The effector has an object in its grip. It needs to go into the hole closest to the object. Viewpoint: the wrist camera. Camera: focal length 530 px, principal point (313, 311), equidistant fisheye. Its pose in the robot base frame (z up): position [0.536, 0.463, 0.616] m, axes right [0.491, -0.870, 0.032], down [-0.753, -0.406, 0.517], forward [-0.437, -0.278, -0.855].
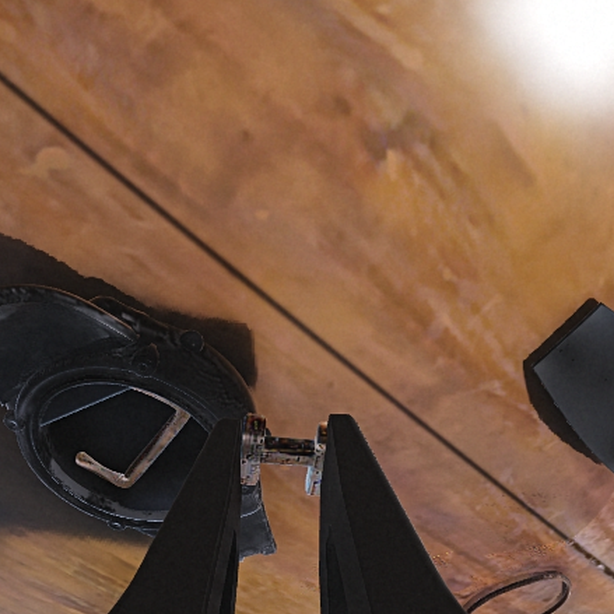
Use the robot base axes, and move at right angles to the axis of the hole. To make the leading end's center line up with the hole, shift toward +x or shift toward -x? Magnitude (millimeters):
-x, 24 mm
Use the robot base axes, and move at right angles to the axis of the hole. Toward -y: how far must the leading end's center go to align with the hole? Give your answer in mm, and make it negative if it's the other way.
-21
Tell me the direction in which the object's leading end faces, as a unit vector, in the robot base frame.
[0.00, 0.00, -1.00]
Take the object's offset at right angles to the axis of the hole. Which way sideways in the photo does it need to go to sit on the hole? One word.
left
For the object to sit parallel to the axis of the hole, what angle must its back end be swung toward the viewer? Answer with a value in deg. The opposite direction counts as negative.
0.2
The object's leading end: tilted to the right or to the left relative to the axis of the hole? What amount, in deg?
right, 0.3°
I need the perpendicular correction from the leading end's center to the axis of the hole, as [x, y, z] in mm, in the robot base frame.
[-24.4, 20.7, 0.0]
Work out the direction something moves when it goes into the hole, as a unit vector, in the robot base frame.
[0.00, 0.00, -1.00]
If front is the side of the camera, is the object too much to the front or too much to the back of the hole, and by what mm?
Too much to the front, 18 mm.
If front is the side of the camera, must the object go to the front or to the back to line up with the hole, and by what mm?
To the back, 18 mm.
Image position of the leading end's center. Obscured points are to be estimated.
(286, 448)
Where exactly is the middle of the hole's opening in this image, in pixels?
(126, 459)
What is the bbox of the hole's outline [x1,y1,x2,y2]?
[35, 384, 222, 518]
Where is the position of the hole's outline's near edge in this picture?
(129, 386)
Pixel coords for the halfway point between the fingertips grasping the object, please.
(282, 440)
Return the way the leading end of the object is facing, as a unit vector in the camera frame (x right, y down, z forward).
[-0.03, -0.52, 0.85]
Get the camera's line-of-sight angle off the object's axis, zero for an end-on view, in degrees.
46.0°
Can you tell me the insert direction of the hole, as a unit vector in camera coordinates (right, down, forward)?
[-0.03, -0.52, 0.86]
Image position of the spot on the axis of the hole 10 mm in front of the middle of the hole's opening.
(113, 501)
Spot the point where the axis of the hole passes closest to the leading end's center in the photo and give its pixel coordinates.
(116, 489)
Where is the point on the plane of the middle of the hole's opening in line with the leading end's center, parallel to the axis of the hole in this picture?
(286, 416)
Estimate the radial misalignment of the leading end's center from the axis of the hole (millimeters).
32 mm
